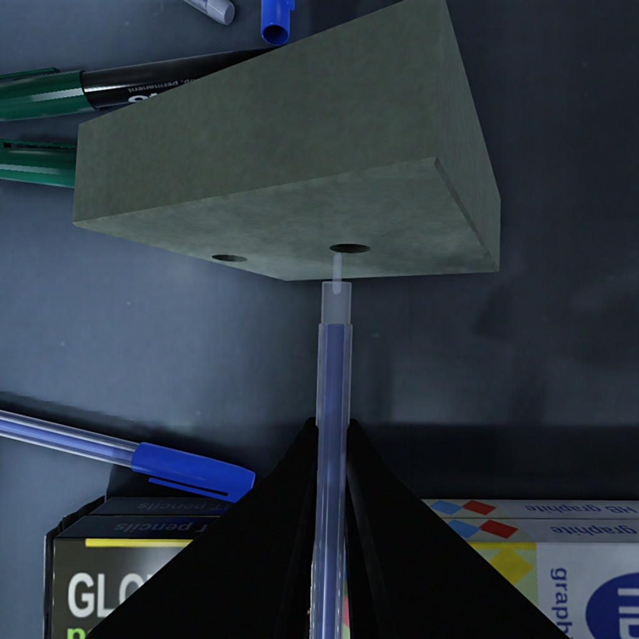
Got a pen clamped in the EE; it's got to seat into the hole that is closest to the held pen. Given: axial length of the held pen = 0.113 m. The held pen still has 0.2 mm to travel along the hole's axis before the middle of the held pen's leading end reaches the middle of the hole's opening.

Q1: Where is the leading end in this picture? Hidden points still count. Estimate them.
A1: [337, 252]

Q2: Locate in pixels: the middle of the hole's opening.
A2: [350, 248]

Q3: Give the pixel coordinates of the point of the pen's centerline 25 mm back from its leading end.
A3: [335, 349]

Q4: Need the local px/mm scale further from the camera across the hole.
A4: 0.9

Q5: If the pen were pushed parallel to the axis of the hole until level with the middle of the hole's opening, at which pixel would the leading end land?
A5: [338, 252]

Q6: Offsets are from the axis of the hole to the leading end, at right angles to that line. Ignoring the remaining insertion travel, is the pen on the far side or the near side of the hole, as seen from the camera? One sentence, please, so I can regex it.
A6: It is on the far side.

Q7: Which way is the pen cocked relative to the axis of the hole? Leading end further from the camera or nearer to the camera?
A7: nearer

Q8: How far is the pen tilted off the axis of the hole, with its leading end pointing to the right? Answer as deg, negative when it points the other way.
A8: 0

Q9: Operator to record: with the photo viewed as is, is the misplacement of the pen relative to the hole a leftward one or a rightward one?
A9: Leftward

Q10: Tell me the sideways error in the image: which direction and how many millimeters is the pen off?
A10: Left, 3 mm
